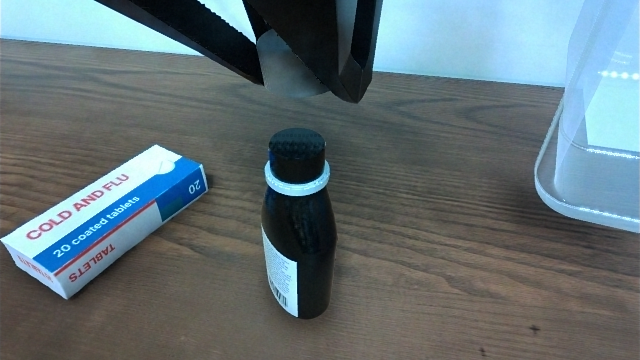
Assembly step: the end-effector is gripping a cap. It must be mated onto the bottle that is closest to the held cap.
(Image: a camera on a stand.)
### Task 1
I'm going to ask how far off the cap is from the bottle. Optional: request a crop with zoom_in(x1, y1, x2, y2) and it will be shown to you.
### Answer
zoom_in(220, 40, 390, 210)
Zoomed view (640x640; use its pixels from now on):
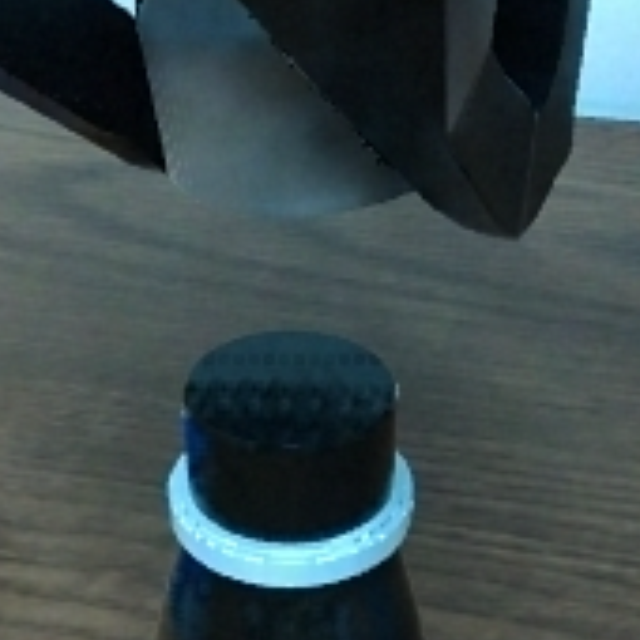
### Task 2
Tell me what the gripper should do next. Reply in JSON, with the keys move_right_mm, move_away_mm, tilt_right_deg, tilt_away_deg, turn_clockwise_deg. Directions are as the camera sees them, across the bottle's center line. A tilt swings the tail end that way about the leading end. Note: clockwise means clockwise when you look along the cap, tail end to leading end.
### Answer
{"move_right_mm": -3.4, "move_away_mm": 4.9, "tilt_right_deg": 8, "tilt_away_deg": 2, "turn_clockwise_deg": 0}
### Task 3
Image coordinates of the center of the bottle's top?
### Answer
[290, 384]
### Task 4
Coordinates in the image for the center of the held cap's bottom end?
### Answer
[322, 141]
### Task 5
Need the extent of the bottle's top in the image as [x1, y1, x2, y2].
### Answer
[181, 327, 400, 448]
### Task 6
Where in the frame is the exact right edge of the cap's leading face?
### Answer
[477, 121]
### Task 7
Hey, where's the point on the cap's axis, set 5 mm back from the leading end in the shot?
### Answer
[314, 91]
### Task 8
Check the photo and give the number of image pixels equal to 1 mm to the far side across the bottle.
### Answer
4.8
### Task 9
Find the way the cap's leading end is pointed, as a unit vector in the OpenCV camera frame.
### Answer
[0.11, 0.74, 0.66]
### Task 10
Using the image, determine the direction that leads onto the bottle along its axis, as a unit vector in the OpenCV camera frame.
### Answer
[-0.03, 0.77, 0.64]
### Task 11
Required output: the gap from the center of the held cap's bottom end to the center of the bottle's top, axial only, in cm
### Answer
3.14
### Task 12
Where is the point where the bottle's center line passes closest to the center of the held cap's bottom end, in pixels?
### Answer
[287, 120]
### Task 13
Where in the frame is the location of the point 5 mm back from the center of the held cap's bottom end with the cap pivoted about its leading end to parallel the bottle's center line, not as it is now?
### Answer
[322, 90]
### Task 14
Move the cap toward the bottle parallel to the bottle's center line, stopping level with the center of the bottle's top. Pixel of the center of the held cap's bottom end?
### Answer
[320, 408]
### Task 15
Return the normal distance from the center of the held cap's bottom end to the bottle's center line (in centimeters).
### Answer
0.60
